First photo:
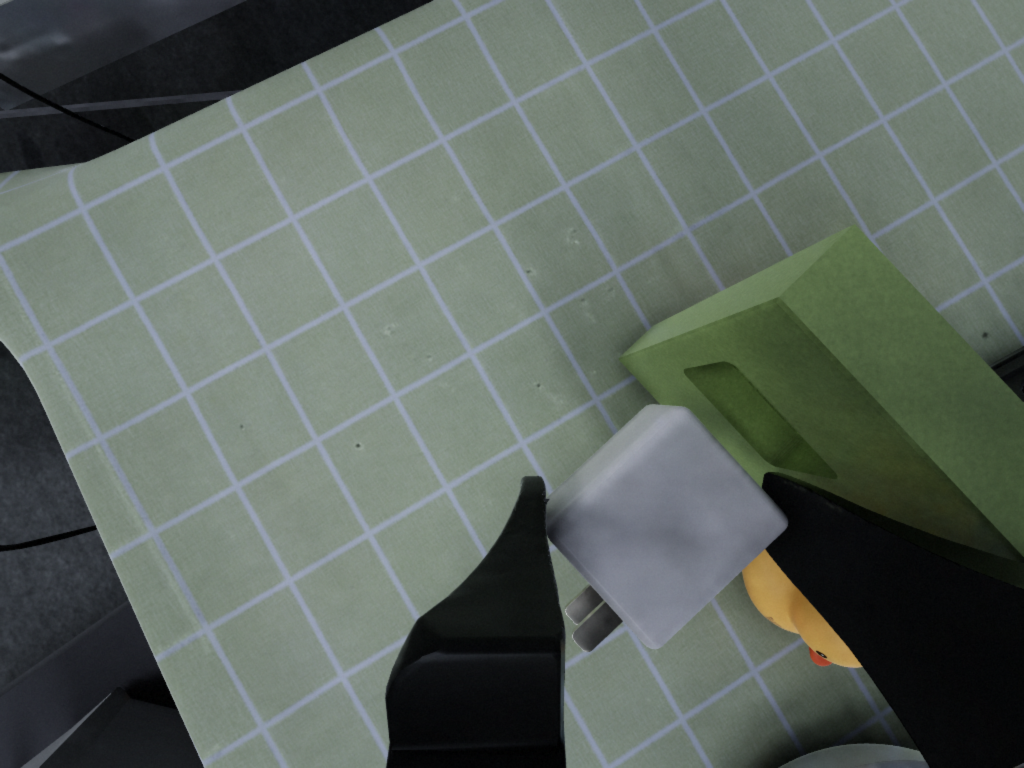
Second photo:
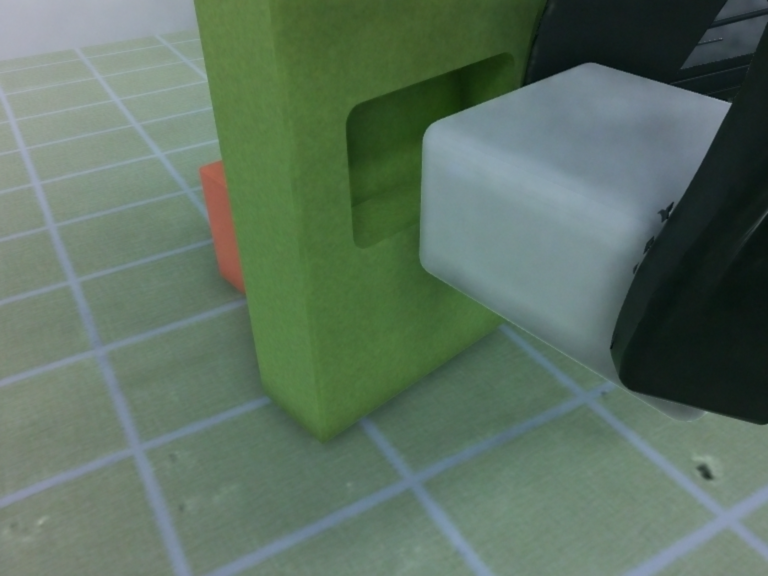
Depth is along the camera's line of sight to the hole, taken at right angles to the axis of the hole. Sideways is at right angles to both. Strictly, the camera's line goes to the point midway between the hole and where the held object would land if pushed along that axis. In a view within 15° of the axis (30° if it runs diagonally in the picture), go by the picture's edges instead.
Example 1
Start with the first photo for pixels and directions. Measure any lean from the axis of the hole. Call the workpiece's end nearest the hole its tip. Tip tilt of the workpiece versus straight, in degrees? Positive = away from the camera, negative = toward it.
-2°
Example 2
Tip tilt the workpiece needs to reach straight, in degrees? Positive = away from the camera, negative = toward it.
+2°
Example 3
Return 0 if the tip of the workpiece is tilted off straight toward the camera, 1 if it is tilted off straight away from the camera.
0
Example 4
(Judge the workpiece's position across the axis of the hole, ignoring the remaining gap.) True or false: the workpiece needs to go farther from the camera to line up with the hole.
True
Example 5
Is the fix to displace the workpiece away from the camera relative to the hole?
Yes
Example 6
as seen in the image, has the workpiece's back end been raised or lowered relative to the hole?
it's been raised.
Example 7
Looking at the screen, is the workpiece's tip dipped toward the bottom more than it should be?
Yes
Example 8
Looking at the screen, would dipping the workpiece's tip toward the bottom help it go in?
No
